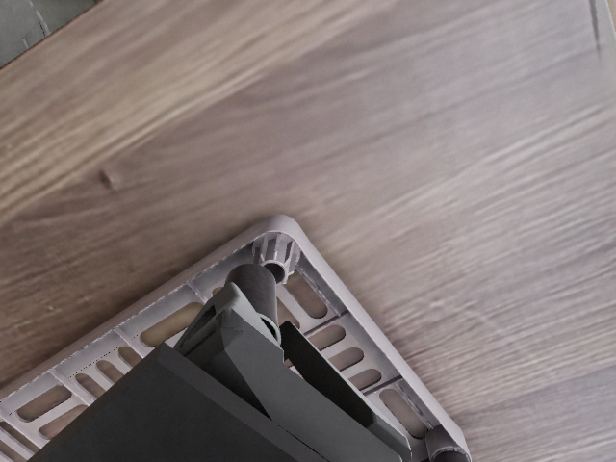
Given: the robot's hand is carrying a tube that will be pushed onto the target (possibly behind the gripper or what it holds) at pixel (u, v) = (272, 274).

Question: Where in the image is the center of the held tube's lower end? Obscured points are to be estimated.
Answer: [250, 283]
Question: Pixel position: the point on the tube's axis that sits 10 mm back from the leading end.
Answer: [249, 295]
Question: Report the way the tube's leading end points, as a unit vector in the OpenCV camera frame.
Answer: [-0.04, -0.46, 0.89]
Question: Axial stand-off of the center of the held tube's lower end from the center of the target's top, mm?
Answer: 4.9 mm
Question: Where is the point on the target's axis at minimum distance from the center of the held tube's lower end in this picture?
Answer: [271, 279]
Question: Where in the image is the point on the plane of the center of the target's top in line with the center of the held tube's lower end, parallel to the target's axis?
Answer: [252, 277]
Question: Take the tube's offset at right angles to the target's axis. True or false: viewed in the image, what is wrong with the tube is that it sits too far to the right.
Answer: False
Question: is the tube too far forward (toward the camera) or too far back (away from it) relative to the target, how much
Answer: too far back, 4.2 mm
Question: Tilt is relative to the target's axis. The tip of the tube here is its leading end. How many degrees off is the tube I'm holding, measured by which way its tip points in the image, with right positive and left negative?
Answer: -5°
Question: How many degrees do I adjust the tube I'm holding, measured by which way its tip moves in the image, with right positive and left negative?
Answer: 5°
